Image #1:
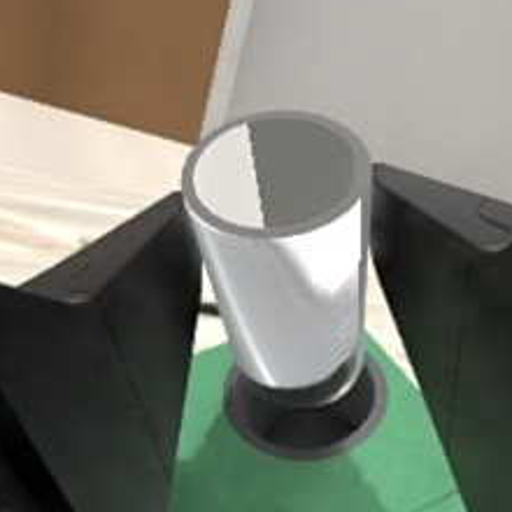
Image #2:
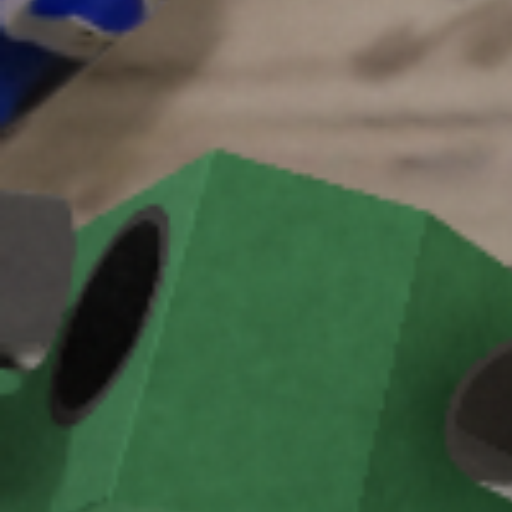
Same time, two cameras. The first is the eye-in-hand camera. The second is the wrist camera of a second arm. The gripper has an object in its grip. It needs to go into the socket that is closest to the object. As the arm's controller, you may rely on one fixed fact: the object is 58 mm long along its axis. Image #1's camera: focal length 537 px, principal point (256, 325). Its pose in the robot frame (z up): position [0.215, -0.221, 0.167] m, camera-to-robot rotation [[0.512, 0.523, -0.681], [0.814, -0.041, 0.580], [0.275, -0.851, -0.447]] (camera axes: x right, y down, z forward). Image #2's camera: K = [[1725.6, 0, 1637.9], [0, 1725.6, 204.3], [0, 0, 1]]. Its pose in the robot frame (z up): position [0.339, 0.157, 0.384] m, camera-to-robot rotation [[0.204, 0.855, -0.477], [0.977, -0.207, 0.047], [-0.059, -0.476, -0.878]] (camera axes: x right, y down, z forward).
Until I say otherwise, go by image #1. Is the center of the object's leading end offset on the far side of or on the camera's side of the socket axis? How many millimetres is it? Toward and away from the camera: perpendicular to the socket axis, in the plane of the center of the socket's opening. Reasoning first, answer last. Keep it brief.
Image #1: leading end at (297, 350), socket at (302, 388)
Image #2: leading end at (44, 282), socket at (109, 313)
Let g be the gap along the axis, d the offset away from image #1's camera, and s the offset to the right in image #1
s ≈ -0.1 mm
In image #1 it looks 9.7 mm out along the axis: 0.65 g + 0.76 d = 9.7
In image #2 it looks 10.9 mm out along the axis: 0.96 g - 0.01 d - 0.27 s = 10.9
Solving: g = 11.4 mm, d = 3.0 mm
Final answer: 3.0 mm to the far side
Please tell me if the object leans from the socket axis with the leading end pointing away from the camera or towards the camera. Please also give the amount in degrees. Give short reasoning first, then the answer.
If it were straight, the object would be seen about 45° from end-on
It's seen about 34° from end-on
Its back end leans 45 - 34 = 11° towards the camera, so its leading end points away from the camera
Final answer: 11° away
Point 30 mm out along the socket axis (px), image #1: (291, 303)
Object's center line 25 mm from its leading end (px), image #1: (288, 289)
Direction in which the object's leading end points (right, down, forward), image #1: [0.14, 0.59, 0.80]
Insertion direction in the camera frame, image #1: [0.14, 0.73, 0.67]
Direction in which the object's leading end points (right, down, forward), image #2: [0.55, 0.13, 0.82]
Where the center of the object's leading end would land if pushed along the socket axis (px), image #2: (115, 299)
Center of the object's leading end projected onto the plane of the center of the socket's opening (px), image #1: (301, 379)
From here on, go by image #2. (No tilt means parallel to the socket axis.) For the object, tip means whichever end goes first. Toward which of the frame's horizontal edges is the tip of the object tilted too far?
Toward the top edge
